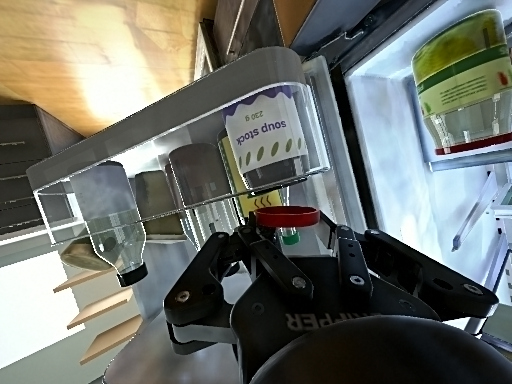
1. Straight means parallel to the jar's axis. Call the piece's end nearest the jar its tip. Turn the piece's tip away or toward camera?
toward

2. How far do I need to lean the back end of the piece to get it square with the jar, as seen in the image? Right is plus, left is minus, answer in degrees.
13°

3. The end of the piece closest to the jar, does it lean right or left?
It leans right.

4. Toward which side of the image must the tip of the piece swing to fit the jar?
Left
